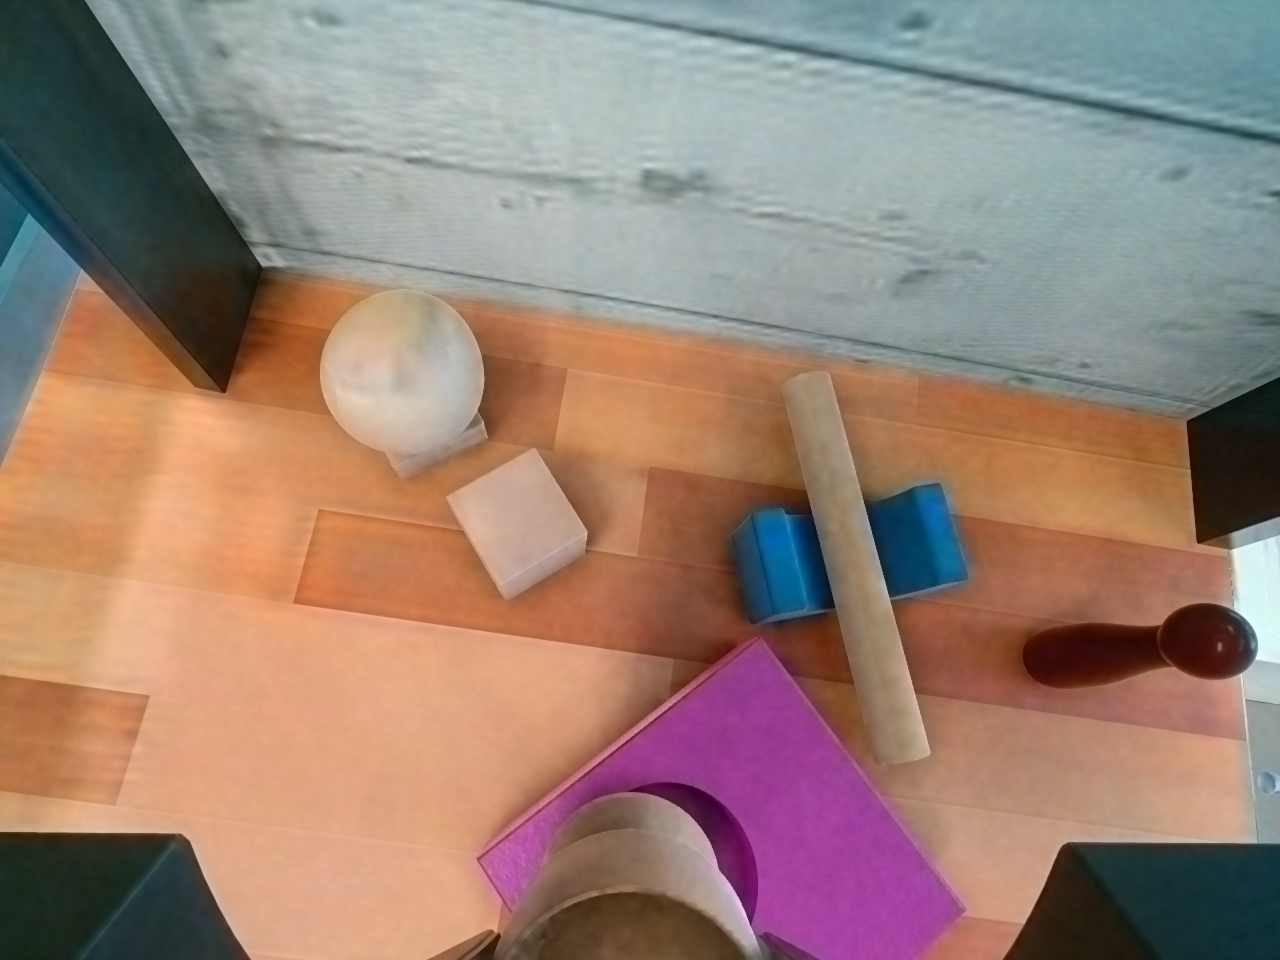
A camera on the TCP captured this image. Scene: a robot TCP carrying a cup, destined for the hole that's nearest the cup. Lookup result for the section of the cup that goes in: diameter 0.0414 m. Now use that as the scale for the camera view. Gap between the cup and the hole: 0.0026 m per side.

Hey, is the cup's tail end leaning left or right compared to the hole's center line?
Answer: Left
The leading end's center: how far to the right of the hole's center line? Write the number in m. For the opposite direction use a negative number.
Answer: -0.0103
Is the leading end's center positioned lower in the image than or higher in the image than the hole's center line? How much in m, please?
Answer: 0.0031 m higher
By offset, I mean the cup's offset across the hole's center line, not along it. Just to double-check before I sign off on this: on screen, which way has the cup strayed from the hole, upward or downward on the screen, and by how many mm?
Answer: Upward, 3.1 mm
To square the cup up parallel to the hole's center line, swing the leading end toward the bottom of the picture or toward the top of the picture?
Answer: Down
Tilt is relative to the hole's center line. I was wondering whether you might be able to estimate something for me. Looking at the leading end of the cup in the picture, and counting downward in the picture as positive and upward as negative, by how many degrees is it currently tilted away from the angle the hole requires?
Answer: -12°
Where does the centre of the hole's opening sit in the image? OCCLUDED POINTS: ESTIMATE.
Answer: (666, 882)
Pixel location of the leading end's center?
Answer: (629, 881)
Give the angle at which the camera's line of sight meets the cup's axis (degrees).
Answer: 23
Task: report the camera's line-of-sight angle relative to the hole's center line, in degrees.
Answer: 13
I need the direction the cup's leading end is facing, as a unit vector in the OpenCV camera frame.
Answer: [-0.01, 0.08, 1.00]
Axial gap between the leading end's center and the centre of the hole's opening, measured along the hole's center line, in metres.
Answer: Hard to tell from nearly end-on: about 0.0060 to 0.0290 m. A look from the side would help.
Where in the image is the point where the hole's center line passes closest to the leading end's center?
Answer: (673, 894)
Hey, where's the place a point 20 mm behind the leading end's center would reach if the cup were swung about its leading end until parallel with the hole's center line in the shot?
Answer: (637, 901)
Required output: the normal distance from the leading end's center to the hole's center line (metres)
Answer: 0.0107
